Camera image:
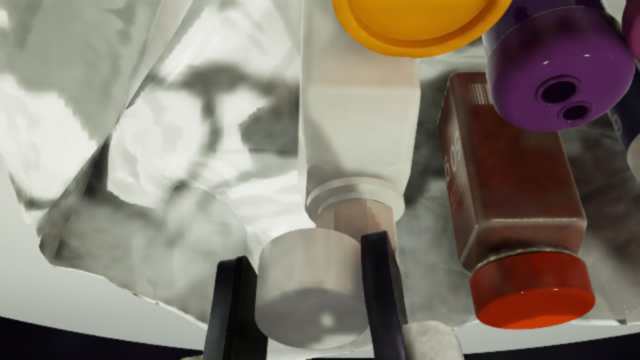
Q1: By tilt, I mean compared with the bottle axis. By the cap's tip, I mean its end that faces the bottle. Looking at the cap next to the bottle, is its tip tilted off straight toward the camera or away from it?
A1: Its tip is tilted off away from the camera.
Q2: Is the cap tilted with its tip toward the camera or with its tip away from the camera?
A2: It's tilted 12° with its tip away from the camera.
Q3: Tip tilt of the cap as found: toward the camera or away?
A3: As found, the tip is tilted 12° away from the camera.
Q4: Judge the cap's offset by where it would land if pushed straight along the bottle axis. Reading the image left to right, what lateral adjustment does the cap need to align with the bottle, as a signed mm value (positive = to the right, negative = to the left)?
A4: +12.6 mm
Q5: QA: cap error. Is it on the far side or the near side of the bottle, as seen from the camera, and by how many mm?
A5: Near side, 8.0 mm
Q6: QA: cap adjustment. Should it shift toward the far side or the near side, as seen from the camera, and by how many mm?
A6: Far side, 8.0 mm
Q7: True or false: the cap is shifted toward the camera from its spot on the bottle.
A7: True
